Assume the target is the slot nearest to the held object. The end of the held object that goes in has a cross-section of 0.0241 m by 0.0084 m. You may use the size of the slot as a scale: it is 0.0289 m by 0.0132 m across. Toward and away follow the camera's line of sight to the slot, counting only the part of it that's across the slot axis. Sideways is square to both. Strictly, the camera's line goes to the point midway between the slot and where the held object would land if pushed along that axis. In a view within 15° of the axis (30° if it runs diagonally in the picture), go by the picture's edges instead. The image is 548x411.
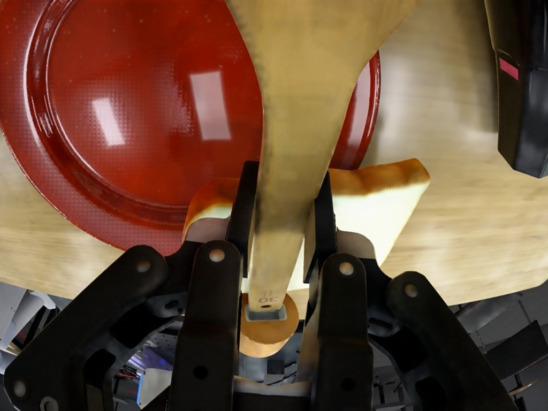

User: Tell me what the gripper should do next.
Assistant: Tilt the held object's rear end 4° right and 15° away from the camera, pivoting on its leading end. Move the held object 2.8 mm right and 2.7 mm towards the camera. Then push it straight in.

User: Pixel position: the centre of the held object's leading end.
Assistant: (264, 307)

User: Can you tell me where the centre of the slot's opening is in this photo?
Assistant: (265, 312)

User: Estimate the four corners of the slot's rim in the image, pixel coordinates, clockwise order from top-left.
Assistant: (246, 305), (282, 304), (285, 319), (248, 320)

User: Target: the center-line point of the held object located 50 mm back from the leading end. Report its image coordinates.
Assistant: (268, 284)

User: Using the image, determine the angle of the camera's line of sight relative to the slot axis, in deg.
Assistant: 30°

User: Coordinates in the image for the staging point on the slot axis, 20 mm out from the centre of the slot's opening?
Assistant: (272, 299)

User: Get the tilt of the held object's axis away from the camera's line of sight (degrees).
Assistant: 17°

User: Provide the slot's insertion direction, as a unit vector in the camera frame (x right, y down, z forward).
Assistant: [-0.25, 0.73, 0.64]

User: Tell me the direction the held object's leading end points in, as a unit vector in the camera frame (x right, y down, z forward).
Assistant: [-0.08, 0.60, 0.80]

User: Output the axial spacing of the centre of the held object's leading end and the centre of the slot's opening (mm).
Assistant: 1.7 mm

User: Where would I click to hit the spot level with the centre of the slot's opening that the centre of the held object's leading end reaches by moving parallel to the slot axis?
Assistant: (264, 308)
